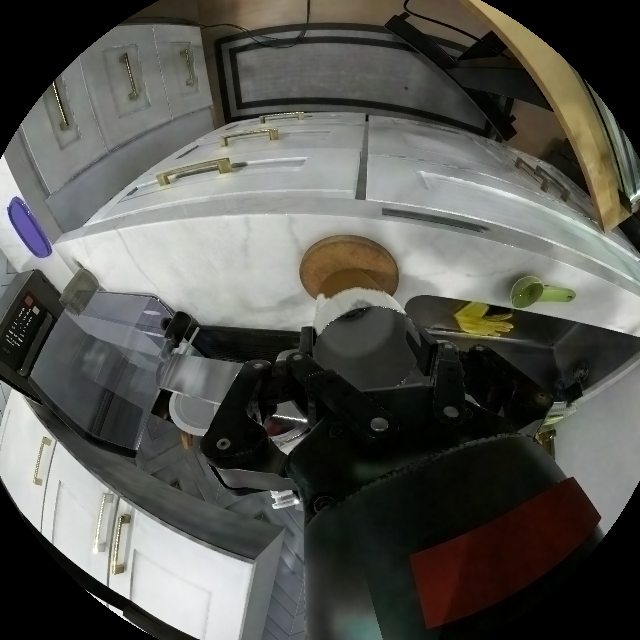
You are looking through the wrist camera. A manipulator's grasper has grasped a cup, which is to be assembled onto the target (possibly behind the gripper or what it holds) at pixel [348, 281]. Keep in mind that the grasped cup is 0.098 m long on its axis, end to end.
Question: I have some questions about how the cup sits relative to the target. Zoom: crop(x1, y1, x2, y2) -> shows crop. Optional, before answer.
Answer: crop(240, 210, 460, 430)
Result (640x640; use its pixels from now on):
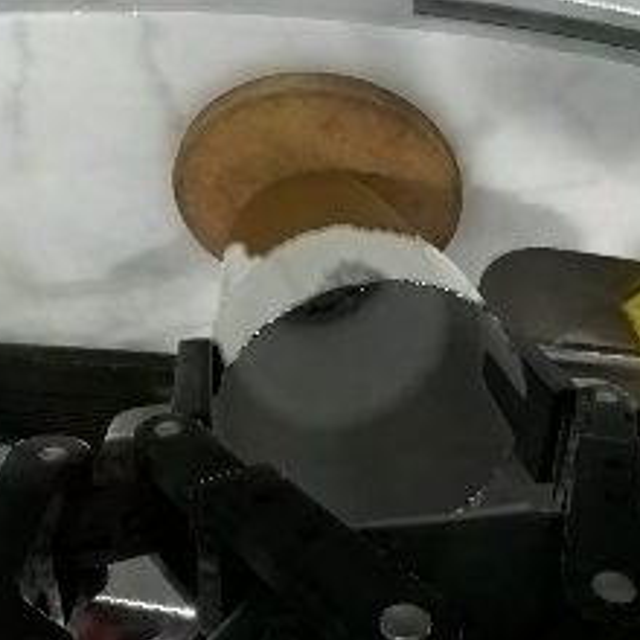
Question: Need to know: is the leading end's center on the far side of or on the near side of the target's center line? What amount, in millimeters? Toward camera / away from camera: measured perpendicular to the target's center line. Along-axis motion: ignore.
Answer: 0 mm
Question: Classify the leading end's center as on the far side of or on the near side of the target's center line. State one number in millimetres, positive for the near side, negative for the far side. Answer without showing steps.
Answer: 0
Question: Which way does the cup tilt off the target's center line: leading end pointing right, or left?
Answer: left
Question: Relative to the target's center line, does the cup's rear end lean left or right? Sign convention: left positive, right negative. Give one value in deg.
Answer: -11
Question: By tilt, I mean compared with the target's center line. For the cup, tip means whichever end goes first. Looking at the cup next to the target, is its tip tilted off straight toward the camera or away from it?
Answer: Its tip is tilted off away from the camera.
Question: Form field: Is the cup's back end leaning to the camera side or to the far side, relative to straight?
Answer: The back end leans 28° to the camera side.
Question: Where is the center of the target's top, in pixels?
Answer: [314, 208]
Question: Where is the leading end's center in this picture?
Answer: [309, 247]
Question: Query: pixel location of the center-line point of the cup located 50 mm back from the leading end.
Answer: [335, 320]
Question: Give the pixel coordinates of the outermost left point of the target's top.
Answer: [171, 189]
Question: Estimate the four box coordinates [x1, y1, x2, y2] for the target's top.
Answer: [172, 90, 461, 297]
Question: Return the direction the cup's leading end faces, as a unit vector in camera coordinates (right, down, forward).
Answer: [-0.04, -0.47, 0.88]
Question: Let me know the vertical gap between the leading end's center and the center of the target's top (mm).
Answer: 19 mm
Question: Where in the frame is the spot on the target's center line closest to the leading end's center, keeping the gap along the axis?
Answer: [309, 248]
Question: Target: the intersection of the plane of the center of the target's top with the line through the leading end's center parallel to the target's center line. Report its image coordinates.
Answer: [315, 207]
